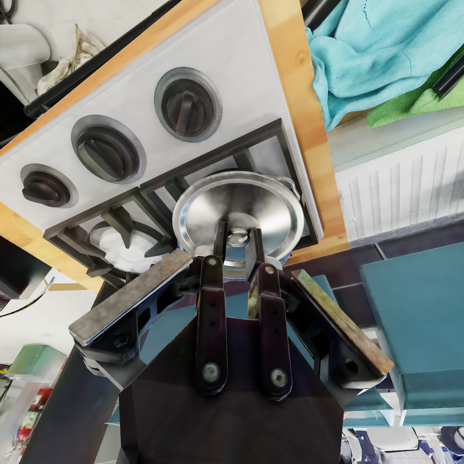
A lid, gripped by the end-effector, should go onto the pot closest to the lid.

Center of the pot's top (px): (235, 247)
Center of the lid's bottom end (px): (237, 227)
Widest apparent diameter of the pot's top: 117 px
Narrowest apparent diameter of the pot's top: 81 px
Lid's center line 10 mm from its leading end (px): (237, 236)
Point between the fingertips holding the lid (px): (237, 233)
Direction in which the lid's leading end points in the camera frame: [0.03, -0.69, 0.73]
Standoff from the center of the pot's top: 1 mm
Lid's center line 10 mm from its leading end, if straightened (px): (237, 236)
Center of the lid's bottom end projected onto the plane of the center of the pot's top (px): (237, 226)

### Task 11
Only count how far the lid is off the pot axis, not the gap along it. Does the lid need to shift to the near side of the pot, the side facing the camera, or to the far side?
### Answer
far
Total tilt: 0.2°
